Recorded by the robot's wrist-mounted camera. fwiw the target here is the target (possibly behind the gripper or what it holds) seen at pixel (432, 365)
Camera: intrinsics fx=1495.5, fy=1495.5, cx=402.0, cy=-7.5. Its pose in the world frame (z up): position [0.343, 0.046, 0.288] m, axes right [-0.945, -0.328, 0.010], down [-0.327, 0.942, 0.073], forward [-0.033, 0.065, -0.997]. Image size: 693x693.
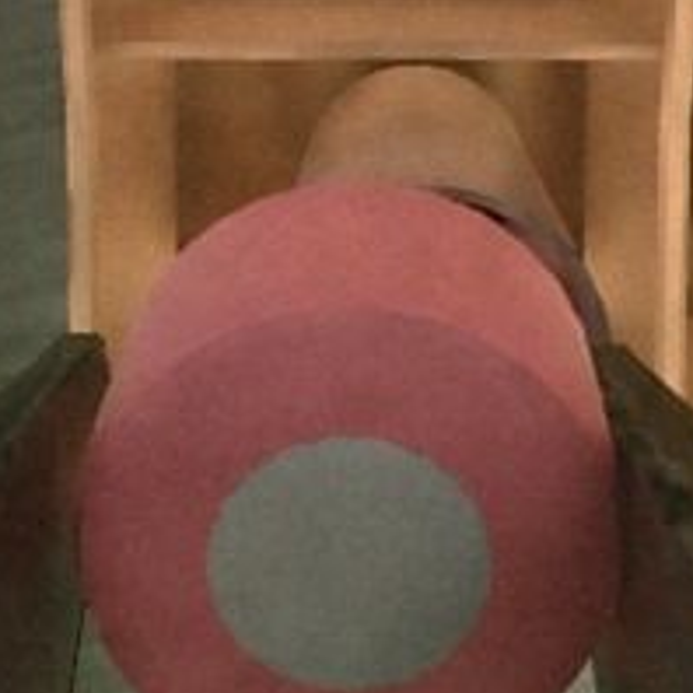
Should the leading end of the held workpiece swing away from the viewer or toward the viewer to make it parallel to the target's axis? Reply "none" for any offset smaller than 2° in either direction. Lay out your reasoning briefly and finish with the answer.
If it were straight, the held workpiece would be seen about 20° from end-on
It's seen about 28° from end-on
Its back end leans 28 - 20 = 8° away from the viewer, so its leading end points toward the viewer
Answer: Away
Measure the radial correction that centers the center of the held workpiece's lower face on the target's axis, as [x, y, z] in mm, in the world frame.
[-9.5, 3.0, 0.0]
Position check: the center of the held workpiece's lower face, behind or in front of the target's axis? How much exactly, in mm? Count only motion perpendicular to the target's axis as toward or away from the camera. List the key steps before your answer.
Leading end at (357, 406), target at (432, 365)
Gap along the axis ≈ 30.3 mm
Pushed straight on, it lands at (362, 313)
Its miss has a component of 53.0 px toward the viewer
Scale that way ≈ 8.63 px/mm
Offset = 53.0 / 8.63 = 6.1 mm
Answer: 6.1 mm in front
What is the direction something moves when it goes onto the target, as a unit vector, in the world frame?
[0.00, 0.00, -1.00]
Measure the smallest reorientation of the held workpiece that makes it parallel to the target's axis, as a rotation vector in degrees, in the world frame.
[8, 3, 0]
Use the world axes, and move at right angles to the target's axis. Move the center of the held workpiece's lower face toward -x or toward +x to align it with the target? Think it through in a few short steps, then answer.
Move to the right ≈ 7.8 mm, along [-0.94, -0.35, 0.00]
Move away from the viewer ≈ 6.1 mm, along [-0.35, 0.94, 0.00]
x: 7.8 × -0.94 + 6.1 × -0.35 = -9.5 mm
Answer: -x
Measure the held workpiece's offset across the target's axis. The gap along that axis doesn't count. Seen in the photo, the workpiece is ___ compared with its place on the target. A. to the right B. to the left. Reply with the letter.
B
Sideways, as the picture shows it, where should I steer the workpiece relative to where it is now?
Further right
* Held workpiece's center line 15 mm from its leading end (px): (353, 495)
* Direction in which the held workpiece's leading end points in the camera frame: [-0.01, -0.22, 0.98]
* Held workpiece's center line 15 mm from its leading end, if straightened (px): (353, 469)
